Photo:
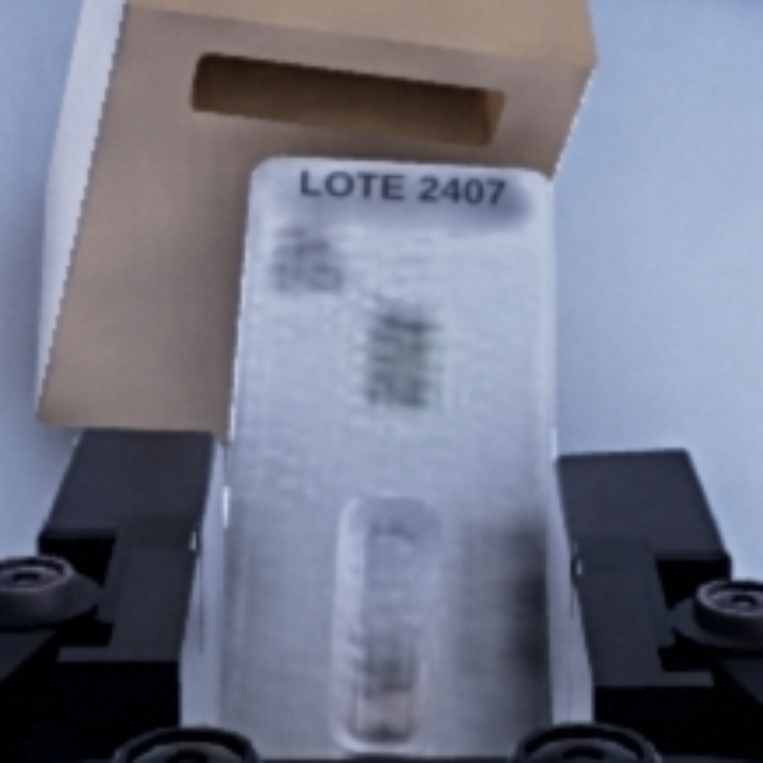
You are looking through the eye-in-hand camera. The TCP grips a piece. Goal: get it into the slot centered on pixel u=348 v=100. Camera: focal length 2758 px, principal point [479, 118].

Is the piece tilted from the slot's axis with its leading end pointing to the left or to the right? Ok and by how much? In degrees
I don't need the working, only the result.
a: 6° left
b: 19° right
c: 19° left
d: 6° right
d
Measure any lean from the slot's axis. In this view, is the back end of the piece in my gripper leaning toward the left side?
Yes
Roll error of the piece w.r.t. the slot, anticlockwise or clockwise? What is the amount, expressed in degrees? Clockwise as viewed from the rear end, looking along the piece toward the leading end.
10° anticlockwise
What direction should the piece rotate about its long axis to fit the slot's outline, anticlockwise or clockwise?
Clockwise
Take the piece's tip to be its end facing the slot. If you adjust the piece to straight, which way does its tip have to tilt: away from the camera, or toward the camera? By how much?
Away from the camera, 8 degrees
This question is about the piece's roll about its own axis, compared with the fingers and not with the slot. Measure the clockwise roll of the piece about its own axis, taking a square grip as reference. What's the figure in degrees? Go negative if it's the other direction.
1
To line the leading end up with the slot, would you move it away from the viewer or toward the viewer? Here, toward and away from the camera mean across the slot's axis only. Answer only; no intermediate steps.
Toward
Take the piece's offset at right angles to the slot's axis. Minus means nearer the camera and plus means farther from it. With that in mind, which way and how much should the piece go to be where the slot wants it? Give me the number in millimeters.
-6 mm
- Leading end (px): [402, 180]
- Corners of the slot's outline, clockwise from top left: [199, 51], [509, 91], [489, 148], [185, 109]
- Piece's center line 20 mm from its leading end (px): [392, 435]
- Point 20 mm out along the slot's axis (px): [362, 324]
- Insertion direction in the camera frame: [-0.08, -0.69, 0.72]
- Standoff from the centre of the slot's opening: 0.002 m
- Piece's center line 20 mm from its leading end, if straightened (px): [422, 407]
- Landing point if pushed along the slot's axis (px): [401, 161]
